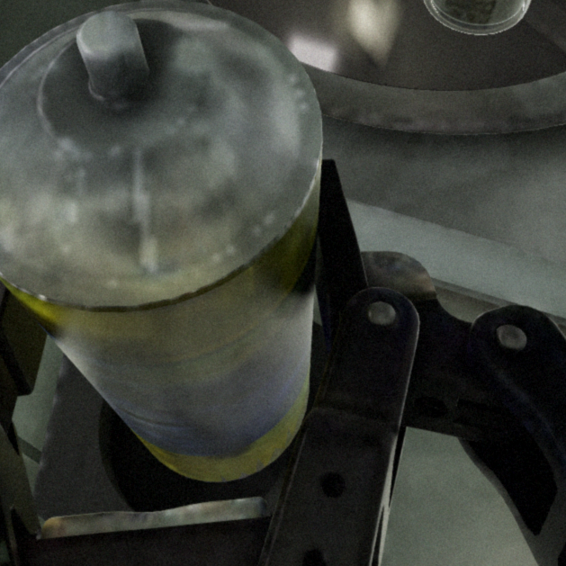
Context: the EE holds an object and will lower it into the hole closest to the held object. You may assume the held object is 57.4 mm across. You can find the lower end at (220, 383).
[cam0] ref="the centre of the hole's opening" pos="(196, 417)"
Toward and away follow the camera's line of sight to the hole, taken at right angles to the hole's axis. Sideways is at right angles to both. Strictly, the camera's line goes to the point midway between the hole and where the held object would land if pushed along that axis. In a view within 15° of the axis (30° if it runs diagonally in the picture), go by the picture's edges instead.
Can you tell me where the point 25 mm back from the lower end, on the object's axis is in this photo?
(212, 360)
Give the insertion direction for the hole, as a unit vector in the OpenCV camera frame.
[0.02, 0.59, 0.80]
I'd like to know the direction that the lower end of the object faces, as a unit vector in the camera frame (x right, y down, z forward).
[0.04, 0.59, 0.81]
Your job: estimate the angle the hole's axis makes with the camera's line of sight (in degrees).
14.5
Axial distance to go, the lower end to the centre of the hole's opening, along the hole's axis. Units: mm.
Can't tell exactly when looking along the axis: probably 0 to 24 mm. A side view would help.
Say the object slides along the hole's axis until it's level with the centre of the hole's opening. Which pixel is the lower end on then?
(220, 386)
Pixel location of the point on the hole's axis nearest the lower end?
(195, 415)
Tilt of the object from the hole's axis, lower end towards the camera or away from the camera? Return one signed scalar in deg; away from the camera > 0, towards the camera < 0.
0.2
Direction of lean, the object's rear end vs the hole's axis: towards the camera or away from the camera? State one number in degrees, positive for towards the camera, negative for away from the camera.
0.2
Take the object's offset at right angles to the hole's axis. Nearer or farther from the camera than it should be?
farther
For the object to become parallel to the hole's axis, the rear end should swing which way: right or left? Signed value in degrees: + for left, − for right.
-1.1
